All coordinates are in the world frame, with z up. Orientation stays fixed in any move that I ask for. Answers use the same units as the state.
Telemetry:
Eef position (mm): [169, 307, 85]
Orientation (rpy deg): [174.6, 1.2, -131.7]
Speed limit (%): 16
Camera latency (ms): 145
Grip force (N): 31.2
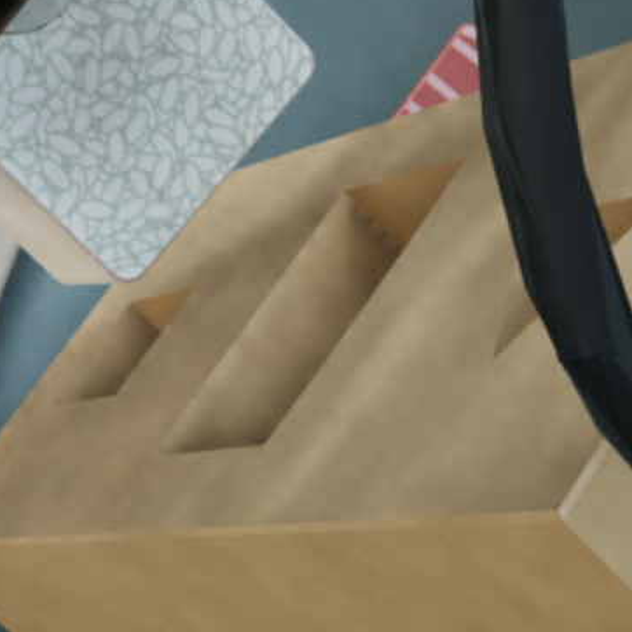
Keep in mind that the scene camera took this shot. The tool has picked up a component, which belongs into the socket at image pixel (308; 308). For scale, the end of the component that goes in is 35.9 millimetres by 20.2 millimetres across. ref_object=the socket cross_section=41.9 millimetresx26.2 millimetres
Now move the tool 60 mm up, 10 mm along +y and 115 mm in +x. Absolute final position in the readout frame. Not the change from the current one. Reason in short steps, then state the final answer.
Now at [169, 307, 85]
Move by [115, 10, 60]
x: 169 + 115 = 284
y: 307 + 10 = 317
z: 85 + 60 = 145
Answer: [284, 317, 145]
